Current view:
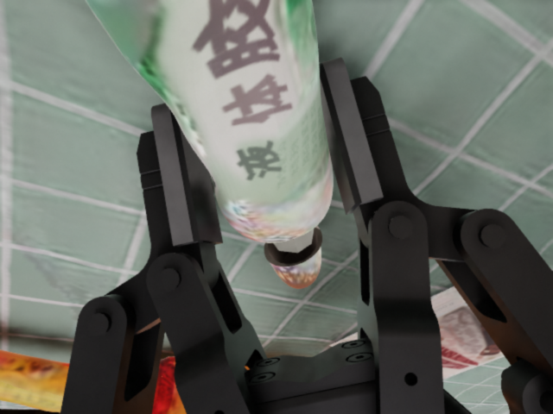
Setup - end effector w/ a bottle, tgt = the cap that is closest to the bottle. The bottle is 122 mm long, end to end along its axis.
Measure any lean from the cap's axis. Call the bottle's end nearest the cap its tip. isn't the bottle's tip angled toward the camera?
no
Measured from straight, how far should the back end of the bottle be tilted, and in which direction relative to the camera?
9°, away from the camera
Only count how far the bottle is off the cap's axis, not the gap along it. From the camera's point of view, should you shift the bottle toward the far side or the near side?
The near side
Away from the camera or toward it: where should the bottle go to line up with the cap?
Toward it
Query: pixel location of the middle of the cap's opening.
[292, 242]
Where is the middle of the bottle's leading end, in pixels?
[293, 231]
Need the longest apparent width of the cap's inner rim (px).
51 px
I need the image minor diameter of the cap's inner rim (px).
39 px
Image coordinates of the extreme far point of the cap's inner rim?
[285, 224]
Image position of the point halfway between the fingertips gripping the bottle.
[254, 116]
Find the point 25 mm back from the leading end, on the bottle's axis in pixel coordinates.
[278, 192]
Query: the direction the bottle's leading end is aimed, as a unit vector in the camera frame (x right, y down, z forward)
[0.22, 0.55, 0.81]
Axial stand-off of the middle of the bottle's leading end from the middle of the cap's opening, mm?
3.0 mm
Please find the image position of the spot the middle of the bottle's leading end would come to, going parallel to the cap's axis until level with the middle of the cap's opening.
[295, 236]
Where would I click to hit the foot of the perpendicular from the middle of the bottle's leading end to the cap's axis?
[290, 237]
